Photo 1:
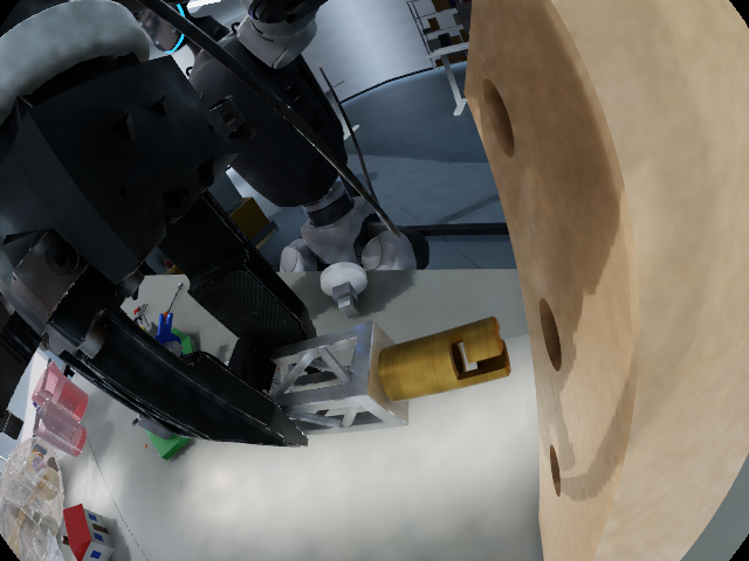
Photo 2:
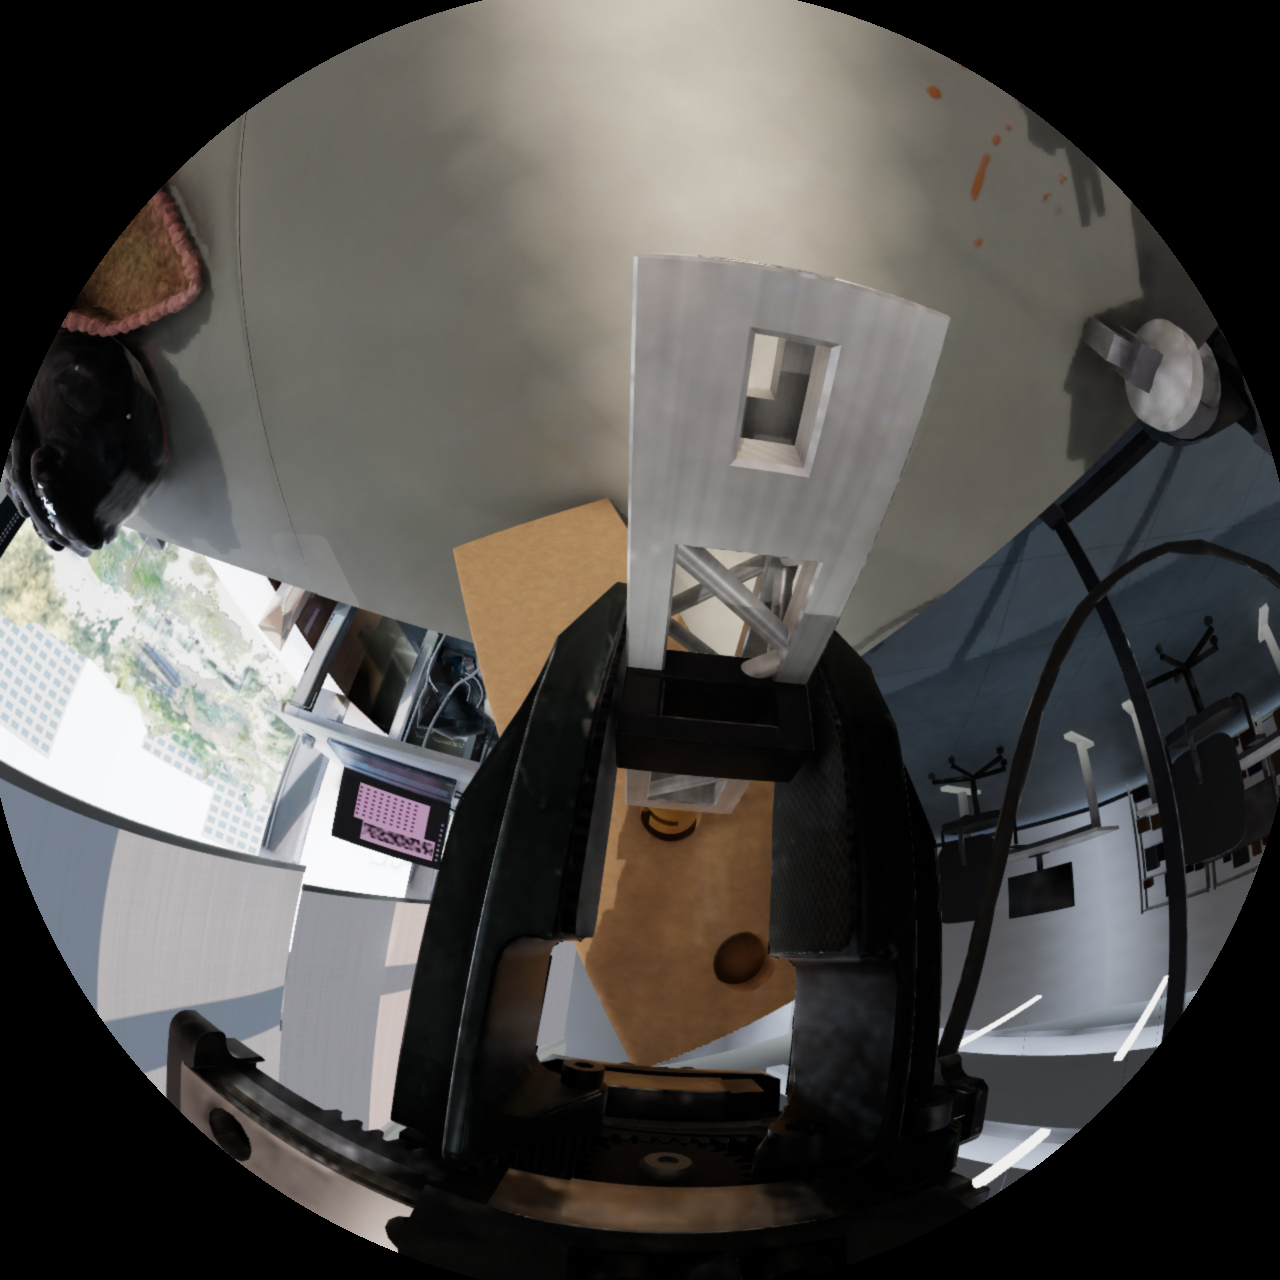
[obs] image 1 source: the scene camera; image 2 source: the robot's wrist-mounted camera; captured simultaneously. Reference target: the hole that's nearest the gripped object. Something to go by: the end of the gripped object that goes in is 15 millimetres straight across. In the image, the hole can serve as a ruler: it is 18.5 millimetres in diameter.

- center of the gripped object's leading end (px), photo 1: (504, 345)
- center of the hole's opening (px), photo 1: (550, 334)
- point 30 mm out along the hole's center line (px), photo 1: (433, 362)
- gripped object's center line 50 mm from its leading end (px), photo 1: (331, 386)
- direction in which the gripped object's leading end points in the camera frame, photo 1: [0.86, -0.32, -0.39]
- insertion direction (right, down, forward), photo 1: [0.92, -0.25, -0.30]
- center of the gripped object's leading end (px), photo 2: (670, 809)
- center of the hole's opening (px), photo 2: (670, 811)
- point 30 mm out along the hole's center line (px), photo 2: (678, 786)
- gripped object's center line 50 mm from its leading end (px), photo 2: (694, 715)
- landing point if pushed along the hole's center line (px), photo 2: (667, 817)
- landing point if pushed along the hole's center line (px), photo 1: (551, 332)
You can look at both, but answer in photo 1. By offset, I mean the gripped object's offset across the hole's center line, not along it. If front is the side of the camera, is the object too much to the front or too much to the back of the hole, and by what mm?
Too much to the front, 1.9 mm.
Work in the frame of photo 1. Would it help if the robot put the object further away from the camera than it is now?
Yes
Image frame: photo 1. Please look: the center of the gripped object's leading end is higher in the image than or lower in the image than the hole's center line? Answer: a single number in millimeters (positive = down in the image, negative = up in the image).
-0.4
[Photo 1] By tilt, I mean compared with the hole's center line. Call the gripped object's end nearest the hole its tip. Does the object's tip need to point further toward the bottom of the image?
Yes
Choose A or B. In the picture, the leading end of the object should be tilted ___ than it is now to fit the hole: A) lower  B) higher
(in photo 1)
A
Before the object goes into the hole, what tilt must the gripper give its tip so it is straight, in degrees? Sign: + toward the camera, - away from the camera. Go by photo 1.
-7°
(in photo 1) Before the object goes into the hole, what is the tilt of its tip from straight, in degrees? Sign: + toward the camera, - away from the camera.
+7°
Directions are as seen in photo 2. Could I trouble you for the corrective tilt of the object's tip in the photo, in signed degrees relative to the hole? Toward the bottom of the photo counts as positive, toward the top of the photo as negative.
-7°
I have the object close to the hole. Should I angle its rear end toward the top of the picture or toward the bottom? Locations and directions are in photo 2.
Bottom
